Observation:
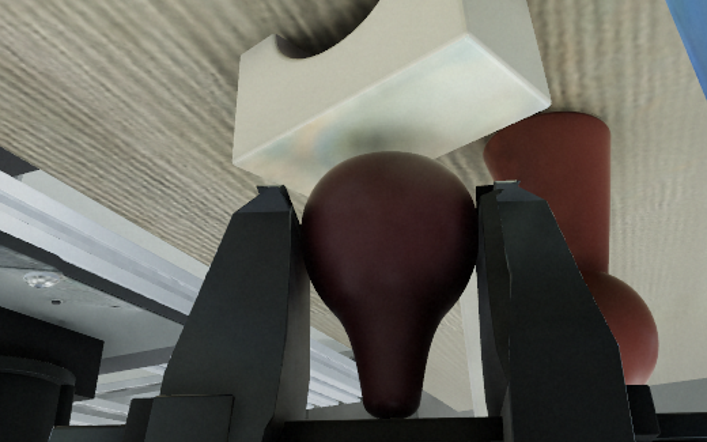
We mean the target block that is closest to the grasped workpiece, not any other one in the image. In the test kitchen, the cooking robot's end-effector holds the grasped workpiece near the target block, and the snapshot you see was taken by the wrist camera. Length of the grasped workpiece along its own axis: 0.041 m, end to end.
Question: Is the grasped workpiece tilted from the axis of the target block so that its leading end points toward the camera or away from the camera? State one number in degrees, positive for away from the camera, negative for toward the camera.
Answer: 7
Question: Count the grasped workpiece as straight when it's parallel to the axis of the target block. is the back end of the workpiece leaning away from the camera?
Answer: no
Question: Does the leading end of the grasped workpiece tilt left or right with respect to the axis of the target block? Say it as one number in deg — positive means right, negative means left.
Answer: 3
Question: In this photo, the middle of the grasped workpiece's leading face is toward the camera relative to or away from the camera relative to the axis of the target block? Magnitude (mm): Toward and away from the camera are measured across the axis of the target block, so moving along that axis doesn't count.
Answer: away, 3.1 mm
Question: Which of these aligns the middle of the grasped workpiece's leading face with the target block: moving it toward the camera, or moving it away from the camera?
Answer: toward
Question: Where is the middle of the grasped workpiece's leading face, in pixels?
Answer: (389, 193)
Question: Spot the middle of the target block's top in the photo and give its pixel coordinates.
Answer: (386, 137)
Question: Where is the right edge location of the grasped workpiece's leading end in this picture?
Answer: (465, 190)
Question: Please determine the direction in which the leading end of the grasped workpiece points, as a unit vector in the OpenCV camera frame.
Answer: [-0.01, -0.75, 0.66]
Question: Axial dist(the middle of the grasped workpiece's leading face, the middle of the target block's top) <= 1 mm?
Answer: no
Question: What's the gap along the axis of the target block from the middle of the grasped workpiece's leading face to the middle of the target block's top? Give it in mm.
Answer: 10.7 mm
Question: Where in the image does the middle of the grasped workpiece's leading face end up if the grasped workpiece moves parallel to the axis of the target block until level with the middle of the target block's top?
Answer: (386, 145)
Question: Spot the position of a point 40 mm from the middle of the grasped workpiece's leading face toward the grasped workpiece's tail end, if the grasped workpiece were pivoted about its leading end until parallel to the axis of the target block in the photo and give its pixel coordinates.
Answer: (406, 419)
